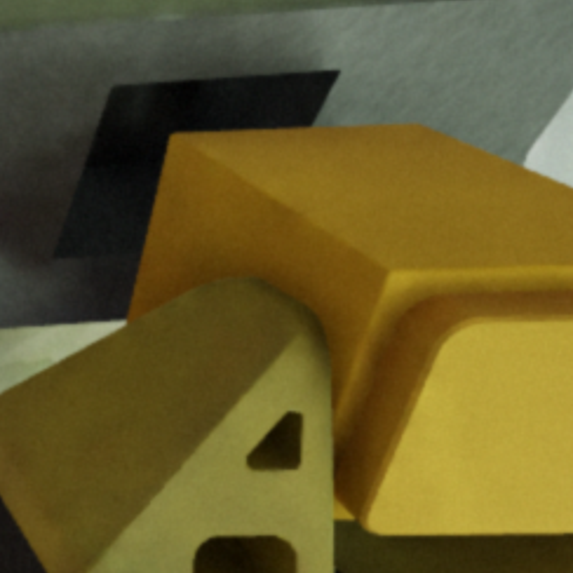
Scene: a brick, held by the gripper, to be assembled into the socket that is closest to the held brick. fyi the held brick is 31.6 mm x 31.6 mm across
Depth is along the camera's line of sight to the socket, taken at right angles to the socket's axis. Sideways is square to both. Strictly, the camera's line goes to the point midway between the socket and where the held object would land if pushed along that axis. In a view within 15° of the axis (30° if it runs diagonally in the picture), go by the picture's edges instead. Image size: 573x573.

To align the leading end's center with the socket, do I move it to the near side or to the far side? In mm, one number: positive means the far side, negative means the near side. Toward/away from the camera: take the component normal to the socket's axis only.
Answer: -4.2
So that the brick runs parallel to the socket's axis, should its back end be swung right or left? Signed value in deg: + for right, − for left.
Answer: -7
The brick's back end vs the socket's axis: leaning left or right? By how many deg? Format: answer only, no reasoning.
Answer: Right, 7°
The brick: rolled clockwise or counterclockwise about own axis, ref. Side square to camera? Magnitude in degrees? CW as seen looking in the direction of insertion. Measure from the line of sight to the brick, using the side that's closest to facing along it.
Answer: Counterclockwise, 36°
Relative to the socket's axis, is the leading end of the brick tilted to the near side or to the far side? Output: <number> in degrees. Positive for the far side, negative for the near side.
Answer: +12
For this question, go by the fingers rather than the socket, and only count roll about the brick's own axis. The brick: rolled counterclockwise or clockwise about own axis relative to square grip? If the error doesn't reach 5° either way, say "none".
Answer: none
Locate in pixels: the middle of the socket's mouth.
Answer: [185, 171]
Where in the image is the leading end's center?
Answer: [261, 233]
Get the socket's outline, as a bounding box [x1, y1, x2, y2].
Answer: [52, 69, 341, 259]
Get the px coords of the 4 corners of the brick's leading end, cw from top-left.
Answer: [170, 132], [419, 122], [344, 325], [123, 331]
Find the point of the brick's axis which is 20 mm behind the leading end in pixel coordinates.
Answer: [366, 307]
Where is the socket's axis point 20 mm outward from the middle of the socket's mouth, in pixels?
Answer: [268, 257]
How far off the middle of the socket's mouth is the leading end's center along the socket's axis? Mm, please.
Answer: 13.3 mm
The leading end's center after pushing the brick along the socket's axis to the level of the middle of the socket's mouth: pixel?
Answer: [207, 179]
